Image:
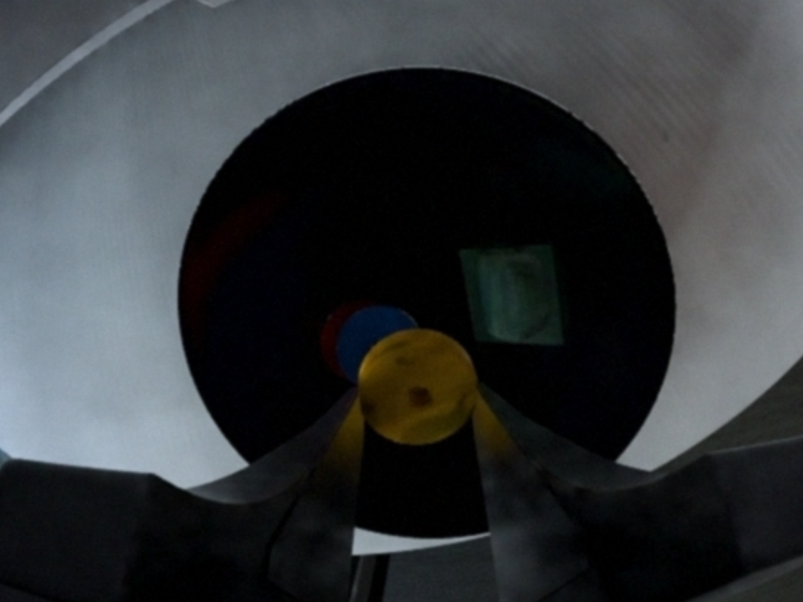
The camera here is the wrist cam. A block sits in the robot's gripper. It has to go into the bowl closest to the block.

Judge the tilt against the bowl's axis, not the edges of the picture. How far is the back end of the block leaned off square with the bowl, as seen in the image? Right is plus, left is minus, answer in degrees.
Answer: 7°
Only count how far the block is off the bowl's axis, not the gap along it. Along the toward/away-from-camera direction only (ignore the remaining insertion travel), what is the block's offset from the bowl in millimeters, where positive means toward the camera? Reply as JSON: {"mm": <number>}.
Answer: {"mm": -8.3}
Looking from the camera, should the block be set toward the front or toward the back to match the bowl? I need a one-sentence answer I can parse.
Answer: It should be set toward the front.
